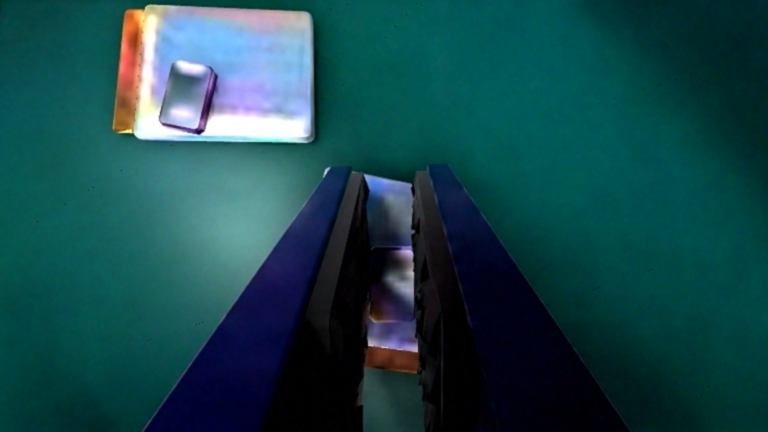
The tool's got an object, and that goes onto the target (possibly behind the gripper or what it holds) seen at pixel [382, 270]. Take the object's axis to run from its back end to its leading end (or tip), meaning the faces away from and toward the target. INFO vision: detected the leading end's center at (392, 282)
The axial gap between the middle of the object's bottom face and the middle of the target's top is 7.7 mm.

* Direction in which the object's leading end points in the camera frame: [0.02, -0.04, 1.00]
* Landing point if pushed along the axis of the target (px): (390, 281)
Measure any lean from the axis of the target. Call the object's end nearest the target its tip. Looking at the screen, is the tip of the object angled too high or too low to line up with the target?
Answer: Too high
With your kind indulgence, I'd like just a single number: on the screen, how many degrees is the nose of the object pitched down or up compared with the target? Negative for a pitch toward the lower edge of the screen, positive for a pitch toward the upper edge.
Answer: +7°
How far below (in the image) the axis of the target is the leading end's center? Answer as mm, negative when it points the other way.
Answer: +2.1
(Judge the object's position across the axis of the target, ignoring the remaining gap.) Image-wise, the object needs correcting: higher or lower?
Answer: Higher
